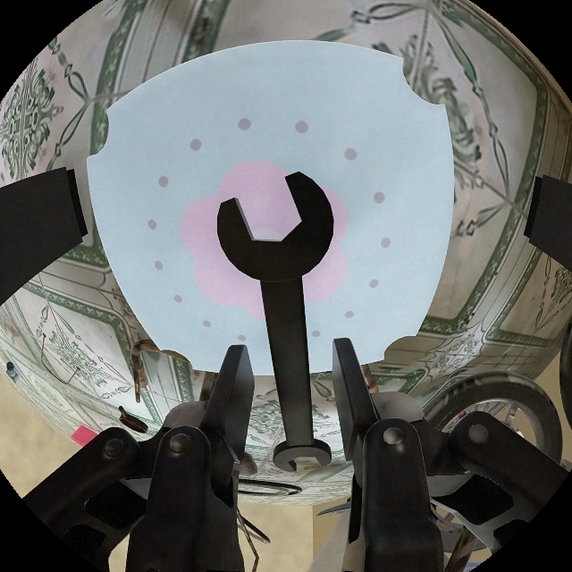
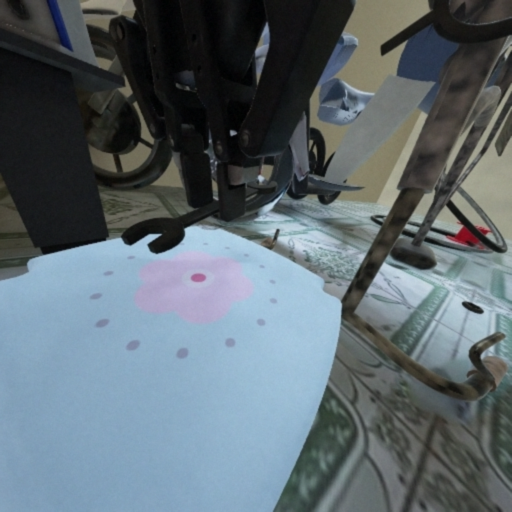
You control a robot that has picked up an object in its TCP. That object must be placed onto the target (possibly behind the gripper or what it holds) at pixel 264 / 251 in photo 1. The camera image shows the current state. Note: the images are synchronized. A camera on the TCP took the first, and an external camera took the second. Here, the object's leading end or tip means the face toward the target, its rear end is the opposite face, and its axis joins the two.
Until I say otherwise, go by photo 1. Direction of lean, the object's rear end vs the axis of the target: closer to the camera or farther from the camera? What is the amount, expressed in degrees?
14.8° closer
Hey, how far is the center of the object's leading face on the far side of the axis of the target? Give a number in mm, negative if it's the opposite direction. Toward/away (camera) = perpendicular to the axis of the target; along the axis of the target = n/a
27.0
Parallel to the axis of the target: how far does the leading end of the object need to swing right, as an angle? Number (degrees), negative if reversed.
-1.9
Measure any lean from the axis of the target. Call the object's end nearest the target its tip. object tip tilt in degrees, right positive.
1.9
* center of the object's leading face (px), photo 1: (295,374)
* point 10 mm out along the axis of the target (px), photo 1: (261,260)
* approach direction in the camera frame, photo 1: [0.02, -0.53, 0.85]
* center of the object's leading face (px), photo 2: (220,208)
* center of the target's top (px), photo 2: (198,277)
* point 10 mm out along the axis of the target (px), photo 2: (198,267)
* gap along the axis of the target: 49.4 mm
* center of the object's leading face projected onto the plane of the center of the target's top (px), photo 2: (216,259)
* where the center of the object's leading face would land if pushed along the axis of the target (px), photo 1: (294,300)
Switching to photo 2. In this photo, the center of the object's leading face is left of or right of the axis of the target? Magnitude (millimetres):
14.0 mm right
